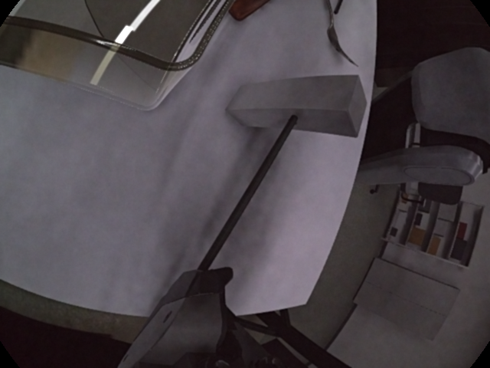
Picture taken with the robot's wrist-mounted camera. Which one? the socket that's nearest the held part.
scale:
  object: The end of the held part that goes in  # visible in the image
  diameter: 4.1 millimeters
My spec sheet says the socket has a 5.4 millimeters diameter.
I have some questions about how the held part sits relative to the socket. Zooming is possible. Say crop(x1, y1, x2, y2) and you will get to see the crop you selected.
crop(240, 60, 340, 160)
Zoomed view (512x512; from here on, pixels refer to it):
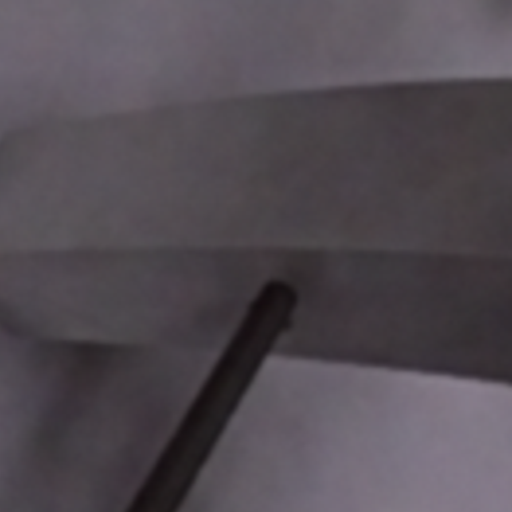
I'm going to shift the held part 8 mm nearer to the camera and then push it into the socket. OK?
No. That move goes the wrong way. Tilt the held part's back end 3.6° to the right, pivoting on its leading end. Shift the held part 8 mm further from the camera. Then slide it straight in.
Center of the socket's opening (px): (270, 315)
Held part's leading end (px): (284, 287)
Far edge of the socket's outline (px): (265, 325)
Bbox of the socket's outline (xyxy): [247, 300, 292, 330]
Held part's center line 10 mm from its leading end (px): (240, 361)
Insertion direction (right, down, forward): [0.46, -0.88, 0.11]
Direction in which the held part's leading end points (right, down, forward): [0.52, -0.85, 0.11]
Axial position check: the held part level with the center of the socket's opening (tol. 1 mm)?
Yes
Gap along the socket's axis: 0 mm
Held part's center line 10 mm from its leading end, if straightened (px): (246, 364)
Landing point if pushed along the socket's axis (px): (285, 284)
